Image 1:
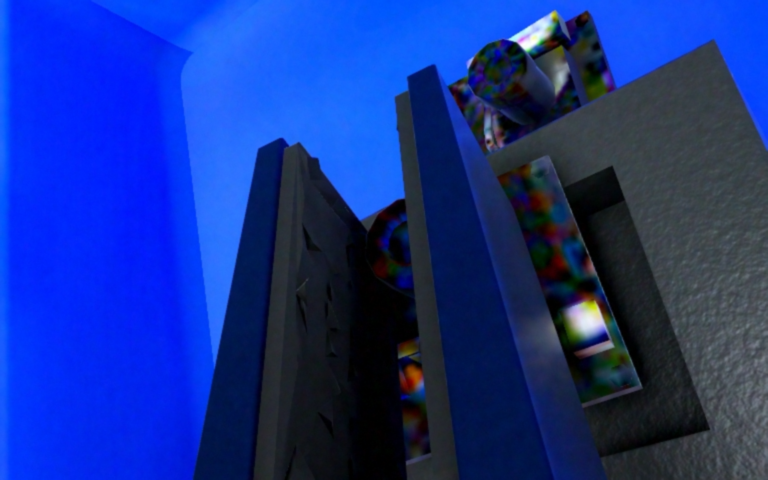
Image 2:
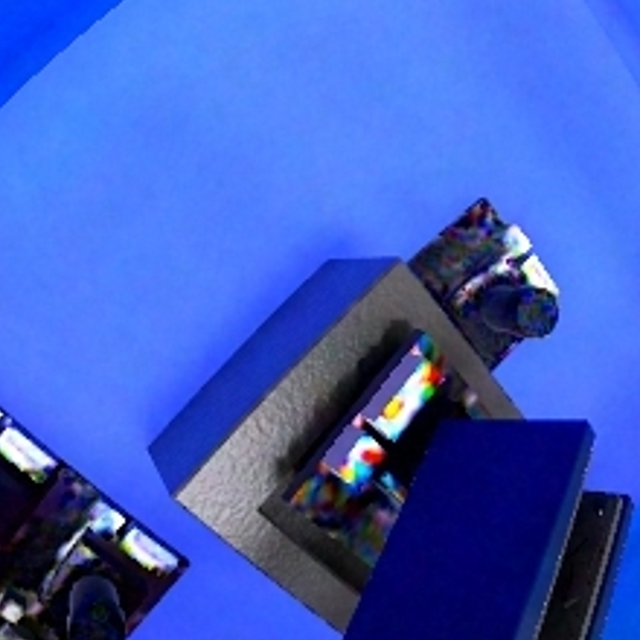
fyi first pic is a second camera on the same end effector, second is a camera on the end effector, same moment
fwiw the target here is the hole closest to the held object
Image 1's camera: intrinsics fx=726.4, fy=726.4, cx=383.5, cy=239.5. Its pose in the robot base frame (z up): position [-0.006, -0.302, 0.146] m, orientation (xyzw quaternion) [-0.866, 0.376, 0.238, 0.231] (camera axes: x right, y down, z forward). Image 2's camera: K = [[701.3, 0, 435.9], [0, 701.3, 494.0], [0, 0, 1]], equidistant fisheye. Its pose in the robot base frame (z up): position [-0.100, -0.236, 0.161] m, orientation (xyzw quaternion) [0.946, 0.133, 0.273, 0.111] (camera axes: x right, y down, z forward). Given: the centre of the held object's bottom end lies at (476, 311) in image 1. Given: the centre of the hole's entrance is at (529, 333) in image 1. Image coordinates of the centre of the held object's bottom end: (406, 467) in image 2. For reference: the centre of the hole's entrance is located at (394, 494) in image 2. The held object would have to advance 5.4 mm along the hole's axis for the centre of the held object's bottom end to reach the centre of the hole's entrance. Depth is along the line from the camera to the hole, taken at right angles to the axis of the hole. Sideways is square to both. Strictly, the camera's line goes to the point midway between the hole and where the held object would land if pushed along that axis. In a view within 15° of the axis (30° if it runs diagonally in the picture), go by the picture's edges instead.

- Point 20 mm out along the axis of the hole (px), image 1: (465, 315)
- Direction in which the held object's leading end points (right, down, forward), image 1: [0.42, 0.34, 0.84]
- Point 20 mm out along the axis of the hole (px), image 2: (444, 527)
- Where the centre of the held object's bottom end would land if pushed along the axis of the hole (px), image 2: (394, 460)
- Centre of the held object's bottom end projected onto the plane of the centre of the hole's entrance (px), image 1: (492, 315)
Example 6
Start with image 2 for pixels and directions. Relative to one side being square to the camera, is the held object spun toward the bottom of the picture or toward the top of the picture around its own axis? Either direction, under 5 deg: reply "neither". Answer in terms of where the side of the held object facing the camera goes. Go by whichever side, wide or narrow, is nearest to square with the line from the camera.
Up
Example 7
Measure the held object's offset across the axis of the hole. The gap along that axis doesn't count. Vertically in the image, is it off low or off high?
High
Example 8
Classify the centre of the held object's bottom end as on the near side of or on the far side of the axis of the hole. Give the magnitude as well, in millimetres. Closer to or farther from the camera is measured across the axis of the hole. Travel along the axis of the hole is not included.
Near side, 4.0 mm
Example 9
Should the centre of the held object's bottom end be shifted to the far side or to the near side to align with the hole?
Far side
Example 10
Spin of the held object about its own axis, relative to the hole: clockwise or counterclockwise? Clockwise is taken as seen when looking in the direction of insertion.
Counterclockwise
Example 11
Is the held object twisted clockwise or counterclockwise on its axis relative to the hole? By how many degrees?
Counterclockwise, 3.5 deg
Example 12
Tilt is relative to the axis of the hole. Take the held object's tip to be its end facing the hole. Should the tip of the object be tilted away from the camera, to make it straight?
Yes
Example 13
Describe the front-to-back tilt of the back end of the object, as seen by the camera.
Leaning away from the camera
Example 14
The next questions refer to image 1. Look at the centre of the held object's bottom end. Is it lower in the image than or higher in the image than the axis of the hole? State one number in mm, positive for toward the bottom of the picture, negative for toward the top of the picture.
-1.1
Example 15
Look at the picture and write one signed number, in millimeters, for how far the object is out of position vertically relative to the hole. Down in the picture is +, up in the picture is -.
-1.1 mm
